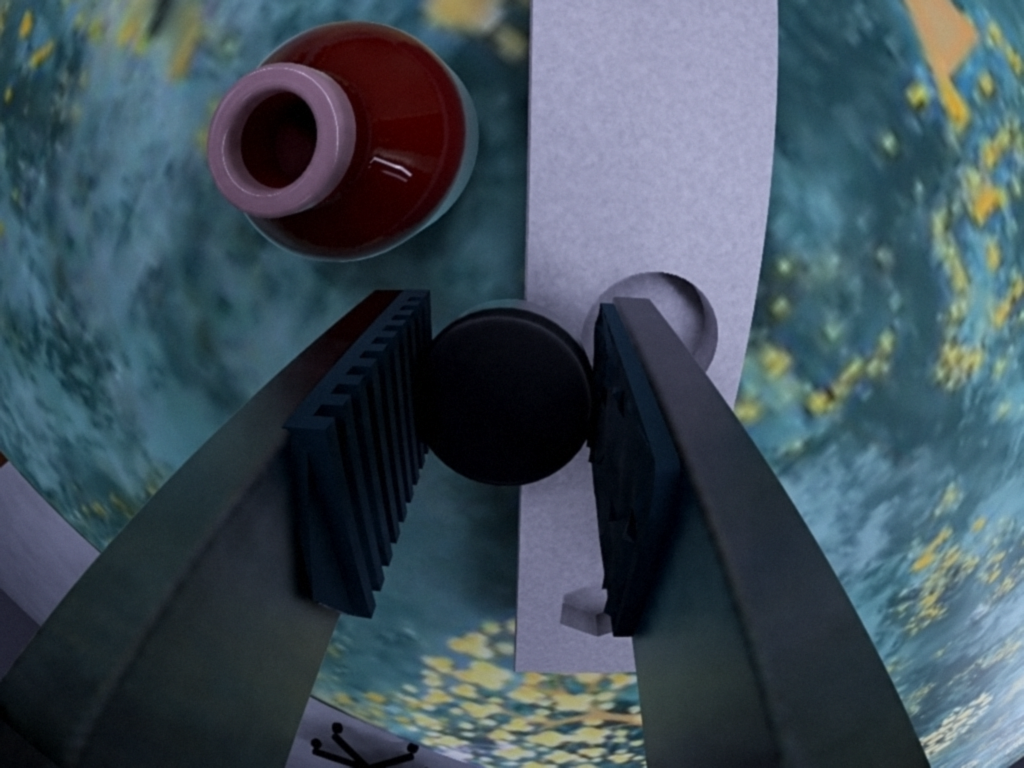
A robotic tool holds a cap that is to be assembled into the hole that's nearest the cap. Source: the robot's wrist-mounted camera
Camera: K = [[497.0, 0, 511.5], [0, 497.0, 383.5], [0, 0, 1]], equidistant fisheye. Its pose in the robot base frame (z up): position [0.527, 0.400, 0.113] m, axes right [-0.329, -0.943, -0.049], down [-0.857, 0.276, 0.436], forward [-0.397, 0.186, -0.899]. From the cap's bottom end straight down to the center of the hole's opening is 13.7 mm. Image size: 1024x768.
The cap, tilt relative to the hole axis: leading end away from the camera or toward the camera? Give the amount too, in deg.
Away, 12 deg
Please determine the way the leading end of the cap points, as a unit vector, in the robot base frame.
[-0.20, 0.07, -0.98]
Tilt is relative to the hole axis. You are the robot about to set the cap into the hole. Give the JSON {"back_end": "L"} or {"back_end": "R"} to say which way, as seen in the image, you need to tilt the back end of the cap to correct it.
{"back_end": "L"}
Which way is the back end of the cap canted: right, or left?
It's canted right.
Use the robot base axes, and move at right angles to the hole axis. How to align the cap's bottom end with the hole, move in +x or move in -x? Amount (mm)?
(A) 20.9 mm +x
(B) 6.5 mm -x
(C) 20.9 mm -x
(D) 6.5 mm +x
B
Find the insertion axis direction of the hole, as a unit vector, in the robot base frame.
[0.00, 0.00, -1.00]
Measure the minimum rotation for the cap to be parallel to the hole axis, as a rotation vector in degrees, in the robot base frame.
[-4, -12, 0]
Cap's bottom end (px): (508, 380)
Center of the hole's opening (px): (651, 341)
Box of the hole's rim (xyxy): [580, 271, 717, 404]
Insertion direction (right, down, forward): [0.05, -0.44, 0.90]
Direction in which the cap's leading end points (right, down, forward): [0.05, -0.23, 0.97]
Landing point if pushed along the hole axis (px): (513, 348)
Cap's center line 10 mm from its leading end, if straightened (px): (505, 410)
